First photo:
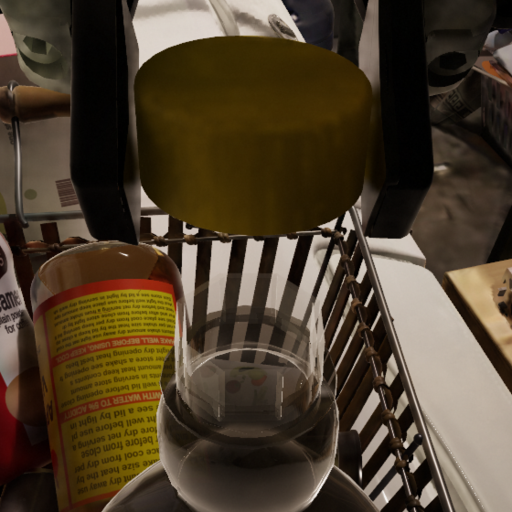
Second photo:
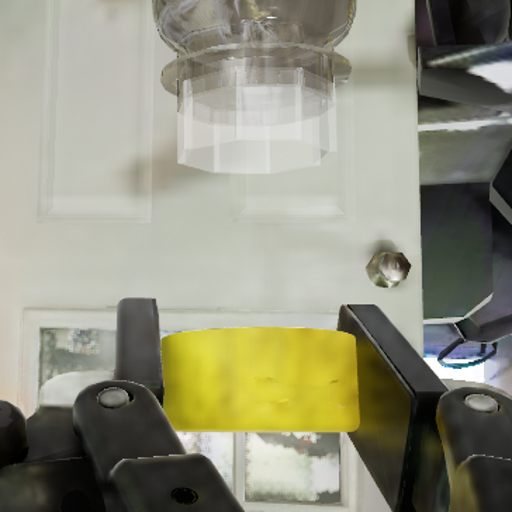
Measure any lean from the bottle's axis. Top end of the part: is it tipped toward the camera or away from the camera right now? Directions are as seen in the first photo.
away

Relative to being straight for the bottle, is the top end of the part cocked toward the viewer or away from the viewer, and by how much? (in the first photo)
Away from the viewer, 4.9°

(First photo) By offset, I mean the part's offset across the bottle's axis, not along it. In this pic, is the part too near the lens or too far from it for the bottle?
Too near

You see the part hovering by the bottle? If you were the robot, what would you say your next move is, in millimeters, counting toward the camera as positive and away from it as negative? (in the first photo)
-1.6 mm
